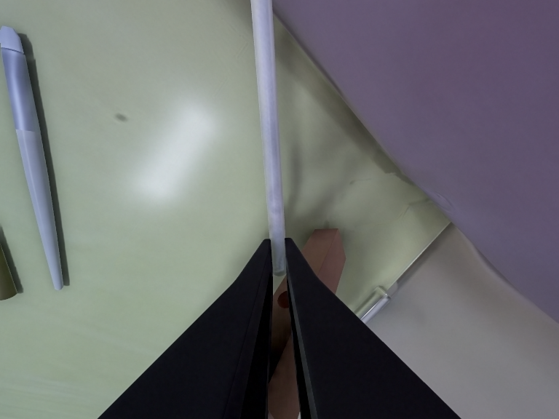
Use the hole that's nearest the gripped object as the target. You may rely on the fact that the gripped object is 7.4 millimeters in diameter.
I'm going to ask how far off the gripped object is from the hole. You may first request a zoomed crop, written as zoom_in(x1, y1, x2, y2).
zoom_in(210, 200, 340, 330)
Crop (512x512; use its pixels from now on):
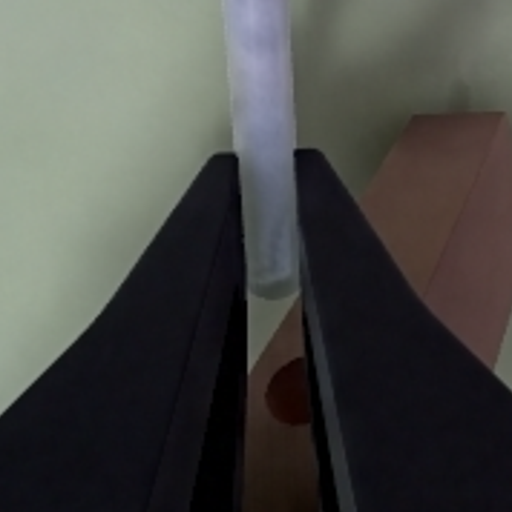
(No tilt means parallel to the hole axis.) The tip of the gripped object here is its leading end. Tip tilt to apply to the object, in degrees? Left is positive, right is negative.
-16°
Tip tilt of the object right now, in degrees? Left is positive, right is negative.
+16°
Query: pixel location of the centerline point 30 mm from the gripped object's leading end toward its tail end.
(259, 64)
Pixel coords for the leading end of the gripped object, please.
(274, 289)
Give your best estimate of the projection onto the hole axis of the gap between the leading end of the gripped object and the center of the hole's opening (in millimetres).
13.0 mm
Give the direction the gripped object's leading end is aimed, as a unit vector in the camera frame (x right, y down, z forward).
[0.06, 0.97, 0.25]
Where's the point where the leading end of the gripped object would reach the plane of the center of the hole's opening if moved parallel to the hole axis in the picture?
(306, 365)
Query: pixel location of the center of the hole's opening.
(305, 387)
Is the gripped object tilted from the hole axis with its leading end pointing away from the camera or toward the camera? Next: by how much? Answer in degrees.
toward, 1°
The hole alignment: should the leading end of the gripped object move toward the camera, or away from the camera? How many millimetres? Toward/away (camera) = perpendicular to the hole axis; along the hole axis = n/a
toward, 3.5 mm
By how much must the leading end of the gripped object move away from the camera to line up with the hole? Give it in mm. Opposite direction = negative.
-3.5
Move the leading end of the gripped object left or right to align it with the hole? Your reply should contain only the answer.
left
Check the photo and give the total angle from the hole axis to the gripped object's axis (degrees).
16°
